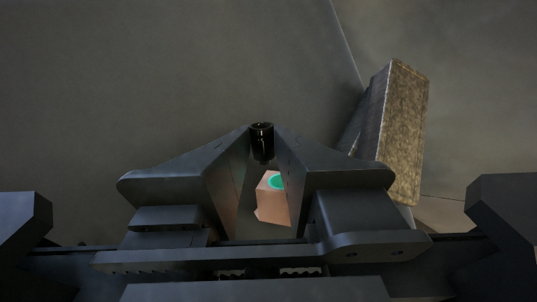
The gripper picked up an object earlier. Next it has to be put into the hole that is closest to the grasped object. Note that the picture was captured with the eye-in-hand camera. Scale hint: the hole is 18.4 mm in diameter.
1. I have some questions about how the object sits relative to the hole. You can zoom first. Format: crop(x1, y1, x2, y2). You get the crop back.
crop(190, 100, 300, 210)
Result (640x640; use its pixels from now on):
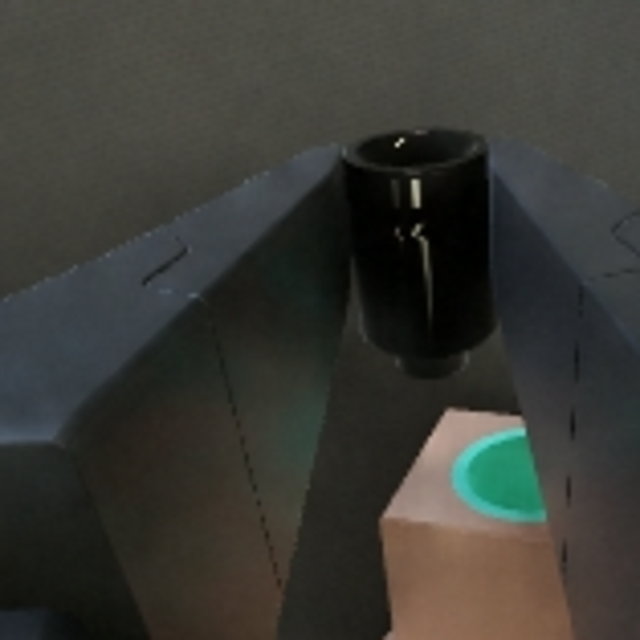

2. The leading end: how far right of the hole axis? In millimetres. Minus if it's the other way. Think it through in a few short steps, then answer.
Leading end at (433, 363), hole at (532, 471)
Gap along the axis ≈ 16.8 mm
Pushed straight in, it lands at (442, 471)
Its miss has a component of 90.2 px left
Scale that way ≈ 7.26 px/mm
Offset = 90.2 / 7.26 = 12.4 mm
=> -12.4

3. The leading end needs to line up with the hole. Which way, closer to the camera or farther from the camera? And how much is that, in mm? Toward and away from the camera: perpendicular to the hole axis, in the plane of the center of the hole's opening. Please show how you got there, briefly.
Leading end at (433, 363), hole at (532, 471)
Gap along the axis ≈ 16.8 mm
Pushed straight in, it lands at (442, 471)
Its miss has a component of 5.8 px farther from the camera
Scale that way ≈ 4.11 px/mm
Offset = 5.8 / 4.11 = 1.4 mm
=> closer, 1.4 mm

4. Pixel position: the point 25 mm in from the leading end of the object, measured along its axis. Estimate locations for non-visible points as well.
(418, 182)

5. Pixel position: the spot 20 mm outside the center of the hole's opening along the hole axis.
(527, 340)

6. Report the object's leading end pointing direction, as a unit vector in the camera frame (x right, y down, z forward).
[0.06, 0.90, 0.42]

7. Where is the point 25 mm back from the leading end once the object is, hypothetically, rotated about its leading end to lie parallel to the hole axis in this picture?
(417, 181)

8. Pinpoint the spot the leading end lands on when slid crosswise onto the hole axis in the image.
(528, 362)
